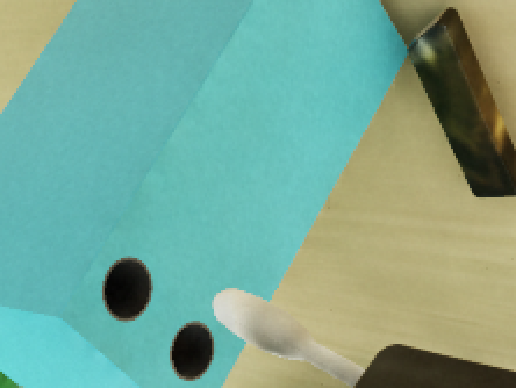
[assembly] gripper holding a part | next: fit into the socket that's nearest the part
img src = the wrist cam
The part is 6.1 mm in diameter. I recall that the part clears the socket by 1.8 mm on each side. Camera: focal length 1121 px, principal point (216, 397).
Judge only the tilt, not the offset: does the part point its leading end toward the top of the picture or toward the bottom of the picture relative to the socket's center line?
Up
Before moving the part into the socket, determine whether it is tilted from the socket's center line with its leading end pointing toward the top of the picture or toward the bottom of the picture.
Up
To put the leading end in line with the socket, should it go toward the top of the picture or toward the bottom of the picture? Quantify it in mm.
Down, 0.5 mm
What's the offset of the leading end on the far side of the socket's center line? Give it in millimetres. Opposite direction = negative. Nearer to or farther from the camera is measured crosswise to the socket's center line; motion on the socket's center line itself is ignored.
-6.0
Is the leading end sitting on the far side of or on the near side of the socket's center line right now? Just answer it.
Near side
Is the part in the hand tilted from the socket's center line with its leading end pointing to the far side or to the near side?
Far side
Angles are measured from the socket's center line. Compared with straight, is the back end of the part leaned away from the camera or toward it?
Toward the camera
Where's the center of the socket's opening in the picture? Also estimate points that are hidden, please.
(127, 289)
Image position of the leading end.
(220, 300)
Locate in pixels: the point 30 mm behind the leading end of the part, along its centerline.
(347, 372)
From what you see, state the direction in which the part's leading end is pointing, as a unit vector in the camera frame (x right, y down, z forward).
[-0.52, -0.36, 0.77]
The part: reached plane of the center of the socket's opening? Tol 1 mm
No
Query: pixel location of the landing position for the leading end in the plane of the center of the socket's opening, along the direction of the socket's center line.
(100, 281)
